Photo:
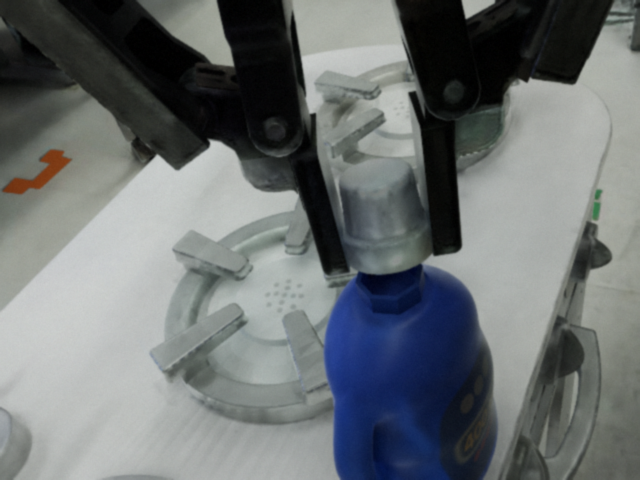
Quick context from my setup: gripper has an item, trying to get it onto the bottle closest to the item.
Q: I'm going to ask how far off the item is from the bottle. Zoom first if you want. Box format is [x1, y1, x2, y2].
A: [280, 120, 480, 320]
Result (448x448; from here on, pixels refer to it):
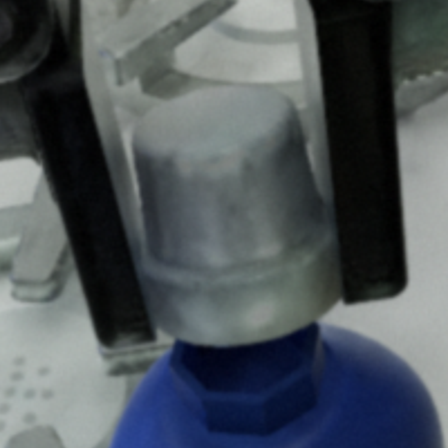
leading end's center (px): (247, 291)
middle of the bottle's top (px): (243, 344)
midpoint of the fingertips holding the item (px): (243, 277)
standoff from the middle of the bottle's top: 10.2 mm
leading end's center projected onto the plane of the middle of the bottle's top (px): (258, 347)
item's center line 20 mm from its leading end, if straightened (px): (221, 168)
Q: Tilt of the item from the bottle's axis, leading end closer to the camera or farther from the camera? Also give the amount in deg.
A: closer, 14°
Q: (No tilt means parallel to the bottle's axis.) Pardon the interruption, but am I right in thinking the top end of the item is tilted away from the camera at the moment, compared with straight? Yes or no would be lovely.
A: Yes
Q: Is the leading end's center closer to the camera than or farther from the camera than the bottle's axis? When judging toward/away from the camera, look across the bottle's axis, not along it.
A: closer
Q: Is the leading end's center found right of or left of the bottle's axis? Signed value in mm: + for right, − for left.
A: 1.7
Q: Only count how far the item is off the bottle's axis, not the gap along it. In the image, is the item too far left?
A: No
